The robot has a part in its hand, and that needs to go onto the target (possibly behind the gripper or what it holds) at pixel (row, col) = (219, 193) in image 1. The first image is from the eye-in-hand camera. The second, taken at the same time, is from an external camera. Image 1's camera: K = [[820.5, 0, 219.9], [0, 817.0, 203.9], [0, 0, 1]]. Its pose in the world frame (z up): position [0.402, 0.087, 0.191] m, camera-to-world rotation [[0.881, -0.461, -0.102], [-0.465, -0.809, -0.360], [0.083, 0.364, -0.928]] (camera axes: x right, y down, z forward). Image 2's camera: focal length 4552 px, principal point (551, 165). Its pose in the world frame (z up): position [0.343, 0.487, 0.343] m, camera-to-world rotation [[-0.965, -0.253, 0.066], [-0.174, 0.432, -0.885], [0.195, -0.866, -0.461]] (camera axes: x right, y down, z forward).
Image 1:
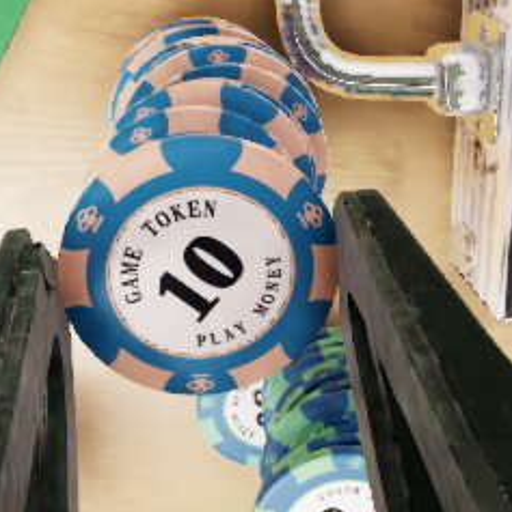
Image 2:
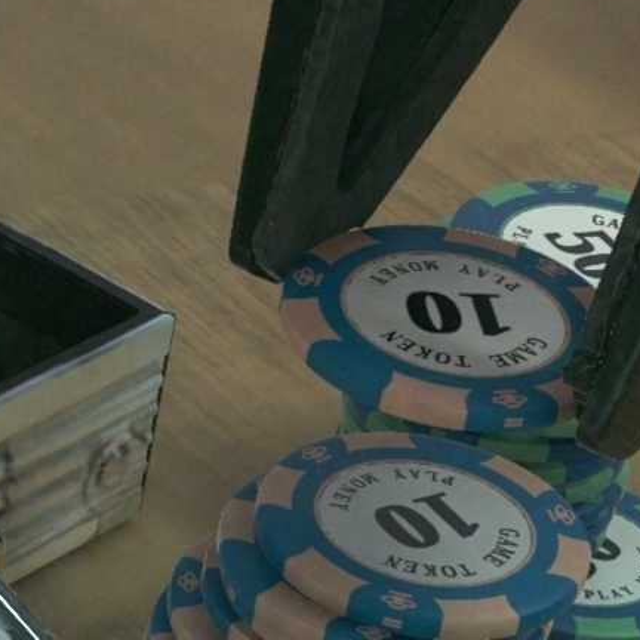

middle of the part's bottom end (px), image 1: (199, 266)
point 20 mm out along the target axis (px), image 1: (200, 269)
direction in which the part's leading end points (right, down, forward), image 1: [-0.08, -0.34, 0.94]
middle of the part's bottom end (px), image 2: (451, 337)
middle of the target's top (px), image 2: (426, 520)
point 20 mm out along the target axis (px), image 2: (457, 376)
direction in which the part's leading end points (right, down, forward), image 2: [-0.18, 0.86, 0.48]
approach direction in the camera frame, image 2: [-0.20, 0.87, 0.46]
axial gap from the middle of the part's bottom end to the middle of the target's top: 26.9 mm
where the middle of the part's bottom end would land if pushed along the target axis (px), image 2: (408, 533)
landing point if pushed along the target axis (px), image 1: (190, 199)

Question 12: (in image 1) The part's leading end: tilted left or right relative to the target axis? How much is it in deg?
0°

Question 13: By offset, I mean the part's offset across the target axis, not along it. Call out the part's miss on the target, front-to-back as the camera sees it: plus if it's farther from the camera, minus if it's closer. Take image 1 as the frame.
-3.9 mm

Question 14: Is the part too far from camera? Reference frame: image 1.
No

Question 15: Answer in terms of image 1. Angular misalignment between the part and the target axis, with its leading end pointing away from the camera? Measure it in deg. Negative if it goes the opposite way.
1

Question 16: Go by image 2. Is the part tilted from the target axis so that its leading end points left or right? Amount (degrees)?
1° right
